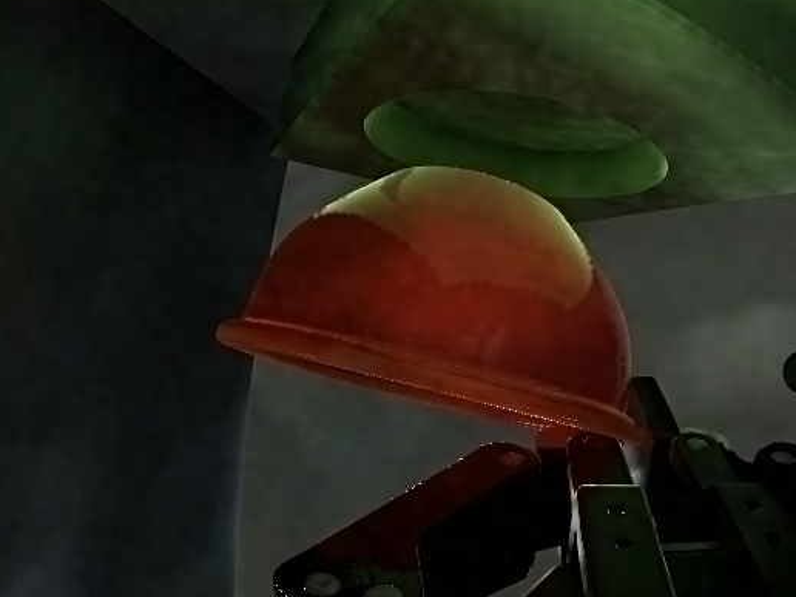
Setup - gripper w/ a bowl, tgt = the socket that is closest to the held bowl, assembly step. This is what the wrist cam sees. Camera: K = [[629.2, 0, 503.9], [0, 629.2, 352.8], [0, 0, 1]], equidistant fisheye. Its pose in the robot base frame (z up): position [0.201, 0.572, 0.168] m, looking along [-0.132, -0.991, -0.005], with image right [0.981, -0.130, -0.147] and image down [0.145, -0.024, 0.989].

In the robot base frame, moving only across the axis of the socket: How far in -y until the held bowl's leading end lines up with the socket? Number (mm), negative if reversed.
-3.0
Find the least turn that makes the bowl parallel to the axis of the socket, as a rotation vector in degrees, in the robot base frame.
[8, 4, 0]
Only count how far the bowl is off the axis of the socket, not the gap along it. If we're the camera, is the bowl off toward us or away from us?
away from us
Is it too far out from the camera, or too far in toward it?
Too far out from the camera, 4.6 mm.
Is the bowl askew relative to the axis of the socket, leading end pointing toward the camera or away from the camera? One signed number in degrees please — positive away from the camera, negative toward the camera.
+6.9
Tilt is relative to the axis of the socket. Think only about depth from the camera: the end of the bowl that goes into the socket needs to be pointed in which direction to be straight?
Toward the camera
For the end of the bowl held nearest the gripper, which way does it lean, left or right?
left
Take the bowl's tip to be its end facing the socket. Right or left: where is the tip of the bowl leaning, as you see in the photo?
right
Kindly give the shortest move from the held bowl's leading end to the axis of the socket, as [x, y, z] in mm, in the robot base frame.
[8.7, 3.0, 0.0]
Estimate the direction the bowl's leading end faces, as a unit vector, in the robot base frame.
[0.07, -0.13, -0.99]
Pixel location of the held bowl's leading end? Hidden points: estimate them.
(475, 206)
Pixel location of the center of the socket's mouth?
(514, 154)
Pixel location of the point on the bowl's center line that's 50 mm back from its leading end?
(428, 389)
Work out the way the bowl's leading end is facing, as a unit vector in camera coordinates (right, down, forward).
[0.23, -0.96, 0.13]
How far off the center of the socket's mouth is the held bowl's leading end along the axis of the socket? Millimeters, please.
14.8 mm
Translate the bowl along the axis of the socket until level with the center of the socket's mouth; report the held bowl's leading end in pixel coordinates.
(484, 154)
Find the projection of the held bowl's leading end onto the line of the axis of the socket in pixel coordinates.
(506, 207)
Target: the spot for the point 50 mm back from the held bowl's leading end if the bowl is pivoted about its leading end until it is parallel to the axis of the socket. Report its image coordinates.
(447, 392)
